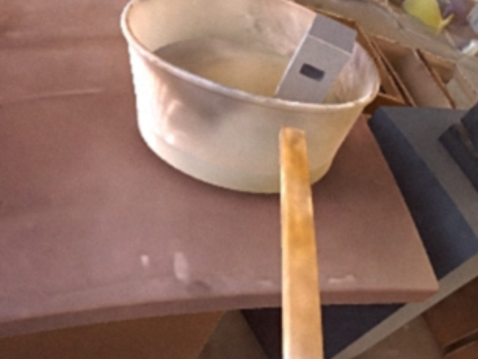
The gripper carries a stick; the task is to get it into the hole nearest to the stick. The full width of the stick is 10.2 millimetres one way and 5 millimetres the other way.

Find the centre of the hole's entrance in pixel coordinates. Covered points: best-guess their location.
(312, 72)
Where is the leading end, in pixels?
(292, 132)
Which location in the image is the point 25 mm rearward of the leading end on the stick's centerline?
(294, 163)
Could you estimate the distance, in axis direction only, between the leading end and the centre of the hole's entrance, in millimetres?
57.7 mm
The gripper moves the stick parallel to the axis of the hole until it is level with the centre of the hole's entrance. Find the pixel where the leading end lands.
(312, 72)
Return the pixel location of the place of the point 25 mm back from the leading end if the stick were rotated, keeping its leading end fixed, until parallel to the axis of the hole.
(280, 167)
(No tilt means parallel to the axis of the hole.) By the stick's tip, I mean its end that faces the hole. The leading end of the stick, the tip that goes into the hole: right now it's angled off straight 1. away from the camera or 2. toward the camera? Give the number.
1
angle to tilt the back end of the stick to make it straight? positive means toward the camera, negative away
-8°
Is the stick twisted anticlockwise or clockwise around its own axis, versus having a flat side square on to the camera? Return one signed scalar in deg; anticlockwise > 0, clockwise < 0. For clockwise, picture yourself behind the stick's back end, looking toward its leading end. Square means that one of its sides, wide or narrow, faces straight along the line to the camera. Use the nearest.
-23
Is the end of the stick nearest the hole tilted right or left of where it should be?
left
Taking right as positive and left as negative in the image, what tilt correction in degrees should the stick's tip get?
10°
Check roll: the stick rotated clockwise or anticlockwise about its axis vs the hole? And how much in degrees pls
anticlockwise, 4 degrees
